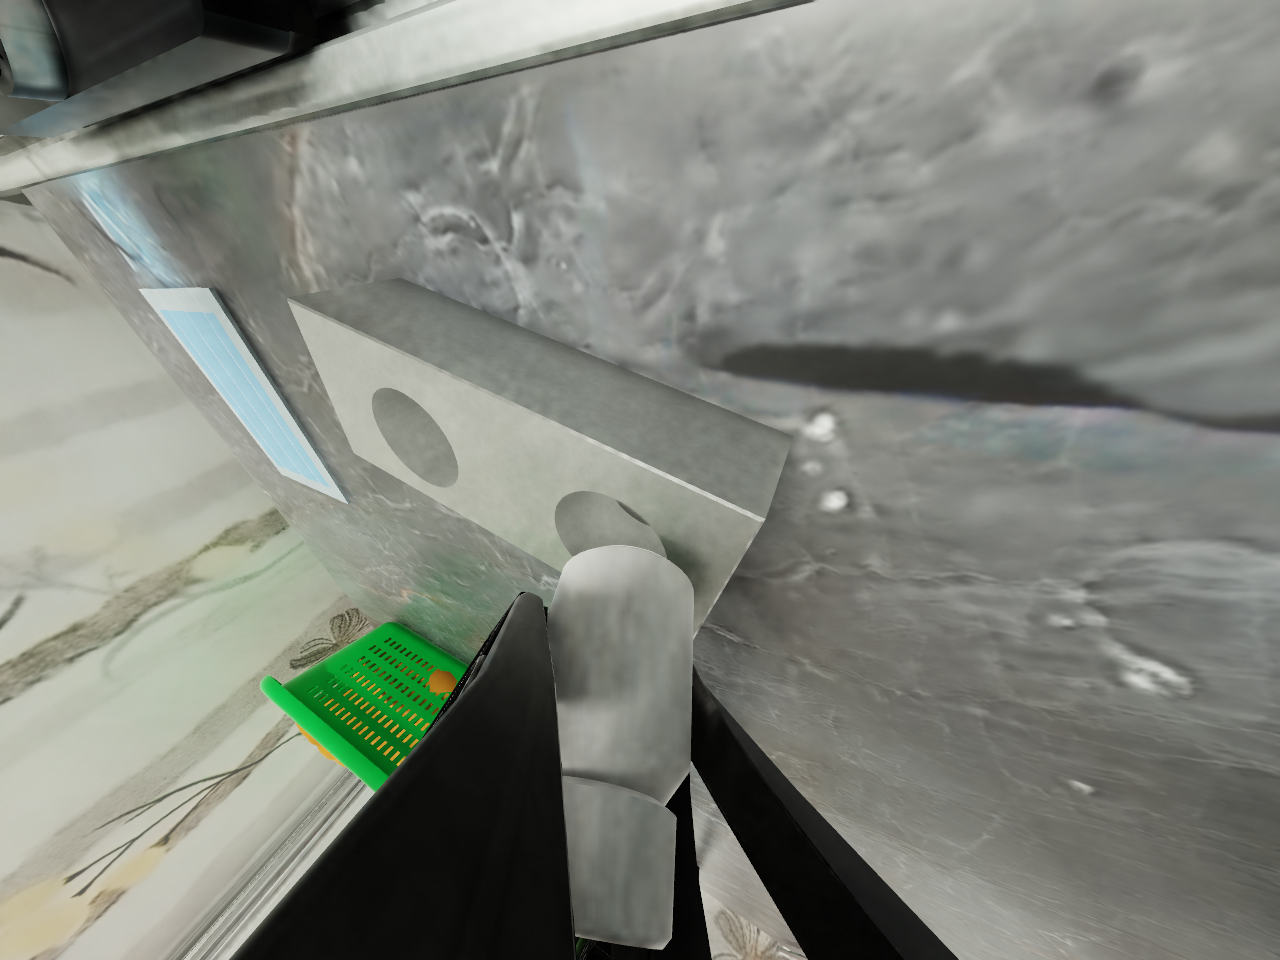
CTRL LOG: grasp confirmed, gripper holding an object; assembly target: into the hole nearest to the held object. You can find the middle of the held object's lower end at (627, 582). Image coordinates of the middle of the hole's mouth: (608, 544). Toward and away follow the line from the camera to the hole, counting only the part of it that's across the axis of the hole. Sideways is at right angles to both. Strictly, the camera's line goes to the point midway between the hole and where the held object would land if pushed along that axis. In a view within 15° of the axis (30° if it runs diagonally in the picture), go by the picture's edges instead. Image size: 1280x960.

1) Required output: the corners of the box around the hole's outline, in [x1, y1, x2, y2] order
[554, 491, 667, 591]
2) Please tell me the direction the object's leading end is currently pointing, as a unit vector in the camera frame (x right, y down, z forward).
[0.13, -0.64, 0.75]
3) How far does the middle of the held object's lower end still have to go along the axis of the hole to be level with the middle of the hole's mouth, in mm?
6.9 mm
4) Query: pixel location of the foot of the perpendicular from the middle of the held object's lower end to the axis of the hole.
(593, 564)
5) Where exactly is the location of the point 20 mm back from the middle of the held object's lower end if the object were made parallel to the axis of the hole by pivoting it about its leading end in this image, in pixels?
(578, 659)
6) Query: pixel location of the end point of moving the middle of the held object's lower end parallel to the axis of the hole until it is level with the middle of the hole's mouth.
(641, 560)
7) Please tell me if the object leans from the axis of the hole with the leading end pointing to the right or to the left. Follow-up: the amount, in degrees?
left, 19°
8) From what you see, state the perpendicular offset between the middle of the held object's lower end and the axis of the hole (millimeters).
9.3 mm
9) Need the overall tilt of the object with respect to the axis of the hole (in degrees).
20°
